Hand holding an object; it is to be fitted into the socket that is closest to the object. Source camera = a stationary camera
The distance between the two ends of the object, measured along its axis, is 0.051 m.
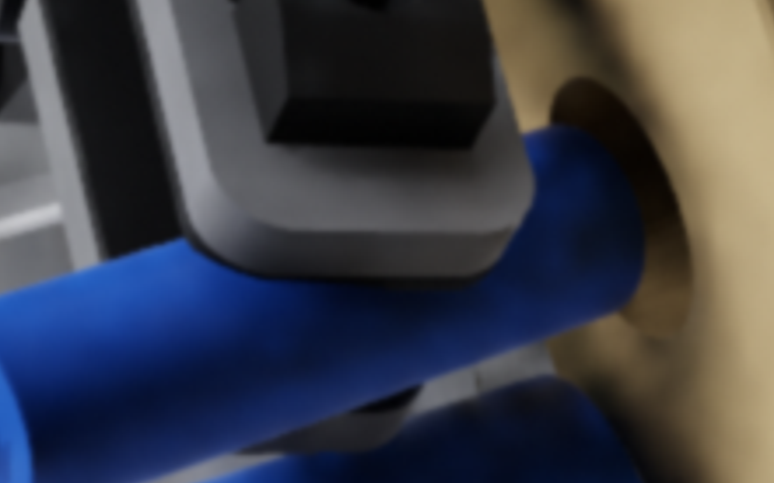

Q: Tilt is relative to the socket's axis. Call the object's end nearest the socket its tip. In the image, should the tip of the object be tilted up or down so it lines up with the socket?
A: up
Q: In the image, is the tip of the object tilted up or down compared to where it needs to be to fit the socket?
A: down
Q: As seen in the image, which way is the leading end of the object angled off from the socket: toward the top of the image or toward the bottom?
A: bottom
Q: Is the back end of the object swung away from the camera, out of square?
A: No
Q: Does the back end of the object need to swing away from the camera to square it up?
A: Yes
